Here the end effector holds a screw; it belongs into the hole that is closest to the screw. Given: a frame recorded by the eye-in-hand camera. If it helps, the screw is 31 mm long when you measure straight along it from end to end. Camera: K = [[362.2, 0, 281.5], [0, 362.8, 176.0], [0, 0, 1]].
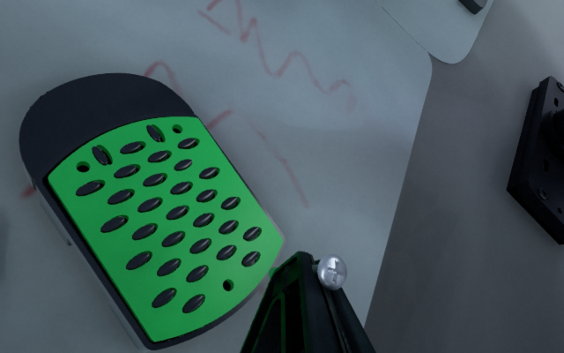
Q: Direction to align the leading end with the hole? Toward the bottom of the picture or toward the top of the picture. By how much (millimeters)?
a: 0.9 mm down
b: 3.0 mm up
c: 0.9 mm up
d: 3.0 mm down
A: b
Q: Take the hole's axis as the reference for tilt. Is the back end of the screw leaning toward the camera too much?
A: Yes
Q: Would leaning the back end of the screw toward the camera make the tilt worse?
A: Yes
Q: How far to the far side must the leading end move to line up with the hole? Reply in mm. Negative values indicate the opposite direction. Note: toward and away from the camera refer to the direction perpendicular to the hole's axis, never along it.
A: -1.6
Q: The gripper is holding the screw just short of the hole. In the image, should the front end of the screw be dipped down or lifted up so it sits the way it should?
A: down
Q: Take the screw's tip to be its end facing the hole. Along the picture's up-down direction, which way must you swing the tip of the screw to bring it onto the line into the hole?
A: Downward
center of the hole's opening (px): [228, 285]
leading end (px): [274, 273]
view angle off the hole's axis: 21 degrees
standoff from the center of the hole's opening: 32.7 mm
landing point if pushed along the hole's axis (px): [235, 291]
